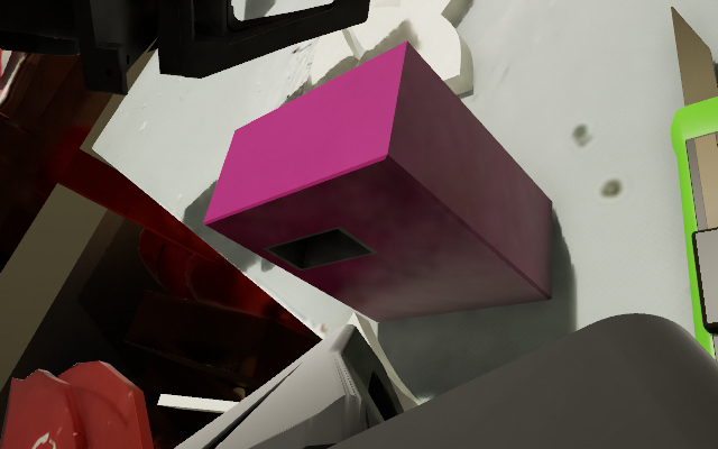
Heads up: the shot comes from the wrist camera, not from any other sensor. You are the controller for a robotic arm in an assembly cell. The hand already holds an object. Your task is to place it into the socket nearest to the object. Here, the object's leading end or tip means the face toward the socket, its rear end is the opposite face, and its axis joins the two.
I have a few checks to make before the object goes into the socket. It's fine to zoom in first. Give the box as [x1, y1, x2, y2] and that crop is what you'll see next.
[160, 49, 560, 449]
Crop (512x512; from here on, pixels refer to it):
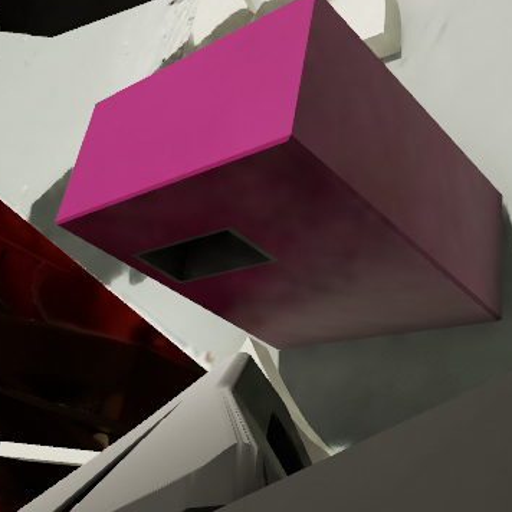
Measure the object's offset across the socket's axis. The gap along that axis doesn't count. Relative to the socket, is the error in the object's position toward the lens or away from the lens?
Away from the lens
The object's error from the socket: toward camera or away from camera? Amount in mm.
Away from camera, 4 mm.
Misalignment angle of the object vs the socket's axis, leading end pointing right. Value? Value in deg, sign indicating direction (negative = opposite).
-3
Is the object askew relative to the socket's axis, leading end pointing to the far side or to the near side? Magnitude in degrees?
Near side, 6 degrees
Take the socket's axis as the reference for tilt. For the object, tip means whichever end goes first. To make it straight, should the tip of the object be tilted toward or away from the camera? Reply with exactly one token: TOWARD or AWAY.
AWAY
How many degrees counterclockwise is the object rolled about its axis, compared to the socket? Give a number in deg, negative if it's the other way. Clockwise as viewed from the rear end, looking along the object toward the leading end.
-17
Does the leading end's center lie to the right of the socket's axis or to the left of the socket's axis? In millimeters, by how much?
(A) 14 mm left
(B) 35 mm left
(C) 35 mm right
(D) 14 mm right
D
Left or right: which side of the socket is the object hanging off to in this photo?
right
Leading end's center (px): (258, 342)
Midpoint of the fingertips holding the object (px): (254, 382)
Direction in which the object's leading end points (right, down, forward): [0.12, -0.92, 0.38]
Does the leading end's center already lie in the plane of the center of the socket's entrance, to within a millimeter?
No
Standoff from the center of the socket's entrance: 14 mm
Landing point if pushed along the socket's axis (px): (269, 279)
